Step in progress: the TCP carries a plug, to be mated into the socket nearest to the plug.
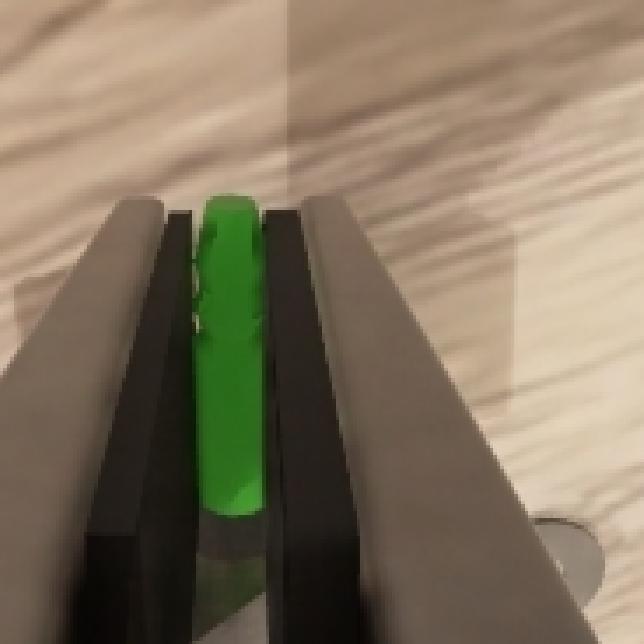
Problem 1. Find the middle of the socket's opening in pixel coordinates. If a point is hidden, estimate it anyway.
(235, 531)
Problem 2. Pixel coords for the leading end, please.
(235, 493)
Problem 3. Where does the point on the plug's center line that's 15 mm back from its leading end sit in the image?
(232, 348)
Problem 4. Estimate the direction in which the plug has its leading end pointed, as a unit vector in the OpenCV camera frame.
[-0.03, 0.87, 0.50]
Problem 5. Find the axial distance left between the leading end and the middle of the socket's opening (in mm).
4
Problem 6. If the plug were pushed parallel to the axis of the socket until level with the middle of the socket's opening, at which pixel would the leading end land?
(238, 530)
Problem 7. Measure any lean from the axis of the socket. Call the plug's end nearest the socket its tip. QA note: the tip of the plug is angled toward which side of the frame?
Left
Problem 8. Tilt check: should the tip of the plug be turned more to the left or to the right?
right
